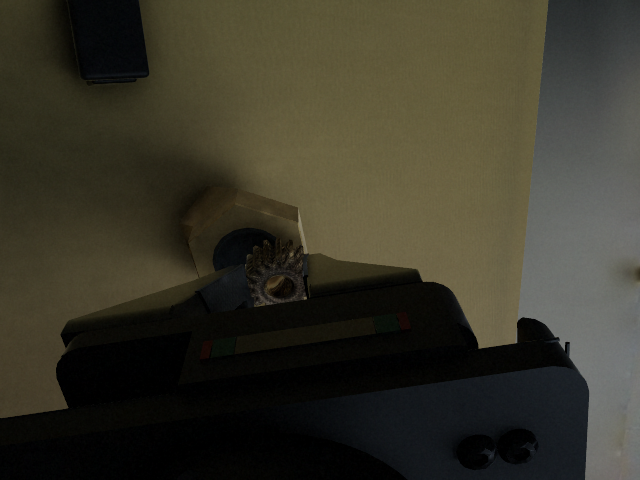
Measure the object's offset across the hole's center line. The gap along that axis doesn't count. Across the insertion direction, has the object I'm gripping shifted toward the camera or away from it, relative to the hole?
It has shifted toward the camera.
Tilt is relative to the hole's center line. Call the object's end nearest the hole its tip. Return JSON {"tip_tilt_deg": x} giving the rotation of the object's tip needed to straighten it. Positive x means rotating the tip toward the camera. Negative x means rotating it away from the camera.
{"tip_tilt_deg": -7.4}
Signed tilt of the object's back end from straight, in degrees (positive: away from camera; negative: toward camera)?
+7.4°
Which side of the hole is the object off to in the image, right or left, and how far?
Right, 9.1 mm
